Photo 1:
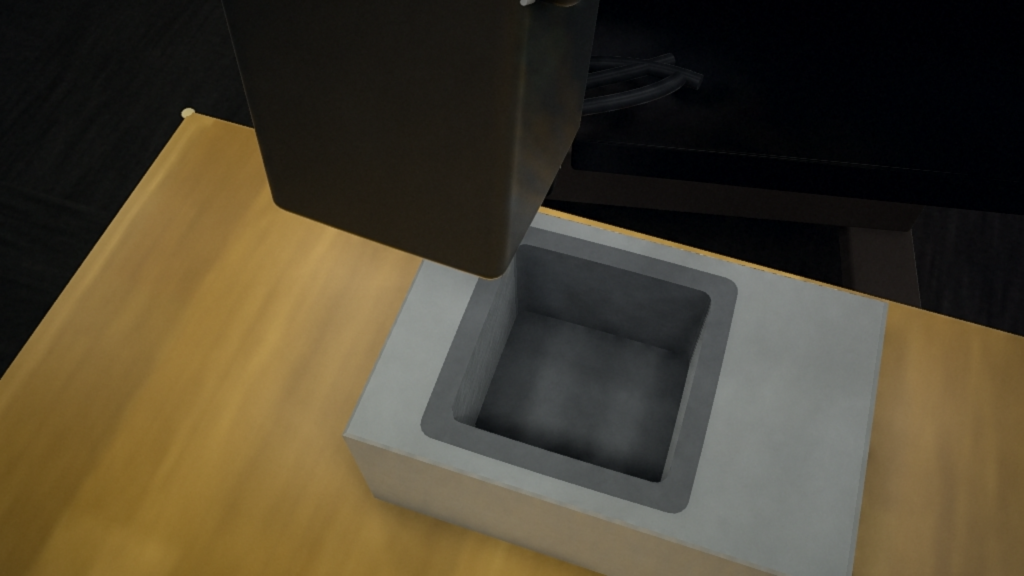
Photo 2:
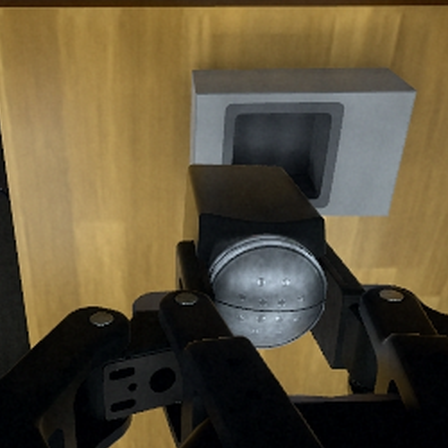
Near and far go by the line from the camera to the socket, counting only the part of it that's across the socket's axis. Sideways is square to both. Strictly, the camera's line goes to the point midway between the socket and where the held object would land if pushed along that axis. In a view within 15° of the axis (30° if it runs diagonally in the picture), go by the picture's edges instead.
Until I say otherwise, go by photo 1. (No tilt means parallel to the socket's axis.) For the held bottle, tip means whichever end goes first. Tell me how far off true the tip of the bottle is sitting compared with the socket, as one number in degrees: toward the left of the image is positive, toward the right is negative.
4°

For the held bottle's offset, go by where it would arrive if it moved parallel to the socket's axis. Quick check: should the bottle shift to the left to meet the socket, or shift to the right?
It should shift to the right.

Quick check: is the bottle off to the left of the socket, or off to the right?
It's off to the left.

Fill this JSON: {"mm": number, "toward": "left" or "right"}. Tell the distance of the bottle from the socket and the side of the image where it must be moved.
{"mm": 23, "toward": "right"}

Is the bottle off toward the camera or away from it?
away

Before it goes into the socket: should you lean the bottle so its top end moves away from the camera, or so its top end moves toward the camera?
toward

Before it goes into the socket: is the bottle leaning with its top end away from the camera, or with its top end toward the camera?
away

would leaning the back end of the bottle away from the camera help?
no

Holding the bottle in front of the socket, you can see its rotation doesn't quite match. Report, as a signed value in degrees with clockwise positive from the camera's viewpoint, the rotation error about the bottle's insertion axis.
+3 degrees

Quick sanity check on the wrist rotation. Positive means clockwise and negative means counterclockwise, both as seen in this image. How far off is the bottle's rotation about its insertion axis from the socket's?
3°

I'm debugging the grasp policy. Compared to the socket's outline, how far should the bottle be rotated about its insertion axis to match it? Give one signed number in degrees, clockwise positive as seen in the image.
-3°

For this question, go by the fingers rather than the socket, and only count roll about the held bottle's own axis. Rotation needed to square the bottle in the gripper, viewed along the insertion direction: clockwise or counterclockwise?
Counterclockwise
